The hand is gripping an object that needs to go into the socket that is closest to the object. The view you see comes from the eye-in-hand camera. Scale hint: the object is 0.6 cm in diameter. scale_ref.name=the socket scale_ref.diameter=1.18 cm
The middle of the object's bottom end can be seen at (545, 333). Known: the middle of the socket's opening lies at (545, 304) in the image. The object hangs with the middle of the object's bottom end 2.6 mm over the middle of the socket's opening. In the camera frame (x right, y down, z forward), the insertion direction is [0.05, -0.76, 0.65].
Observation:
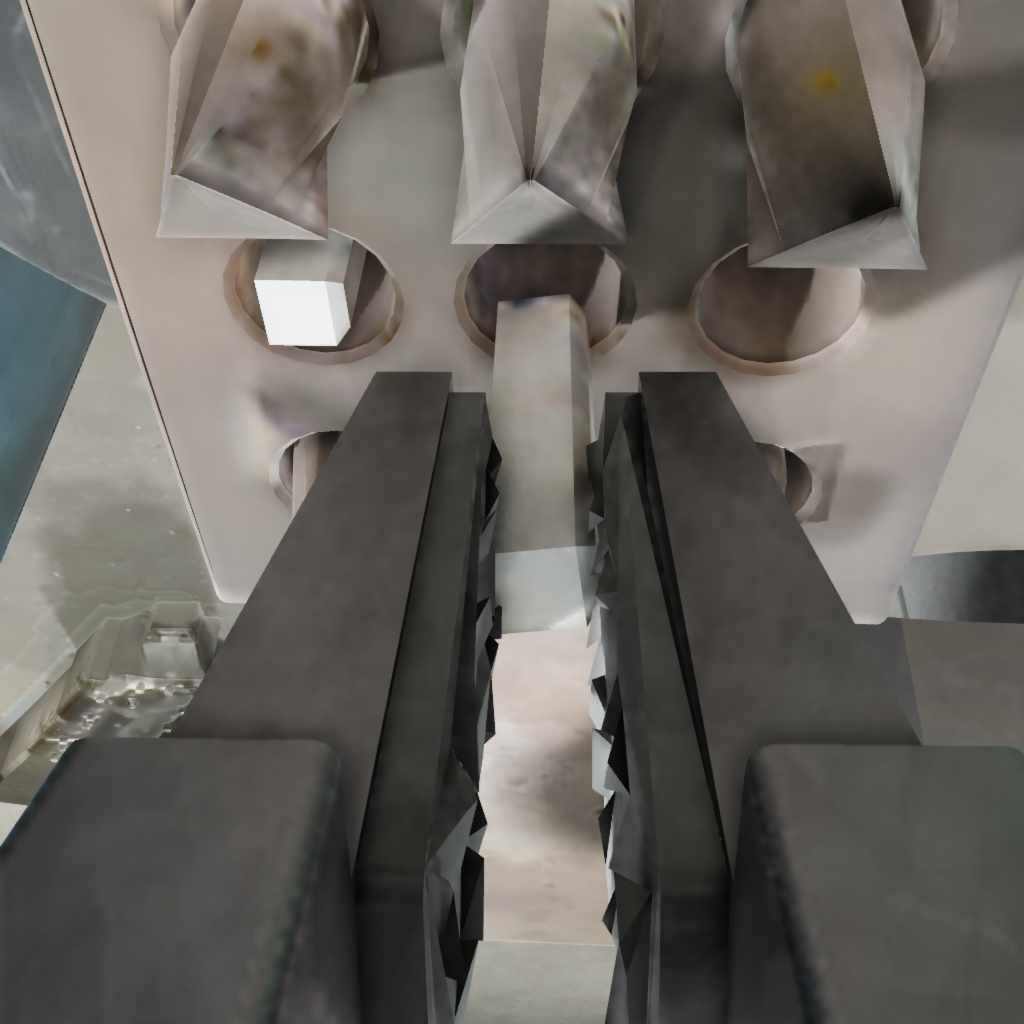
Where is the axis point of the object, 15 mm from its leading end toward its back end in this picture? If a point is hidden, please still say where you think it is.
(545, 460)
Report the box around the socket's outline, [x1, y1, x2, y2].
[463, 236, 627, 365]
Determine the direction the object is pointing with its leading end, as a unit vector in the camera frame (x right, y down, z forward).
[0.02, -0.64, 0.77]
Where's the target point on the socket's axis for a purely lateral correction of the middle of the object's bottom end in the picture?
(543, 328)
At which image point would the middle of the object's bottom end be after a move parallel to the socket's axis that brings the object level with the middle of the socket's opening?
(547, 309)
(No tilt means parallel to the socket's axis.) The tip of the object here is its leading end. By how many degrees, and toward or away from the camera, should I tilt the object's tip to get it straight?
10 degrees, toward the camera.
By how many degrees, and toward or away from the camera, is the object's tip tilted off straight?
10 degrees, away from the camera.
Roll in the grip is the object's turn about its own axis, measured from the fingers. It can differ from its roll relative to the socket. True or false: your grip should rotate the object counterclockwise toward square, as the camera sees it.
False
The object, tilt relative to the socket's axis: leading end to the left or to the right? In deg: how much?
1 deg left
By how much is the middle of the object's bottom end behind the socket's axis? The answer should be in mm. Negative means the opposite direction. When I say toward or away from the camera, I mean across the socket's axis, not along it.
1
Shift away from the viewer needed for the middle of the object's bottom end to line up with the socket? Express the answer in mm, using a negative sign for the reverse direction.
-1
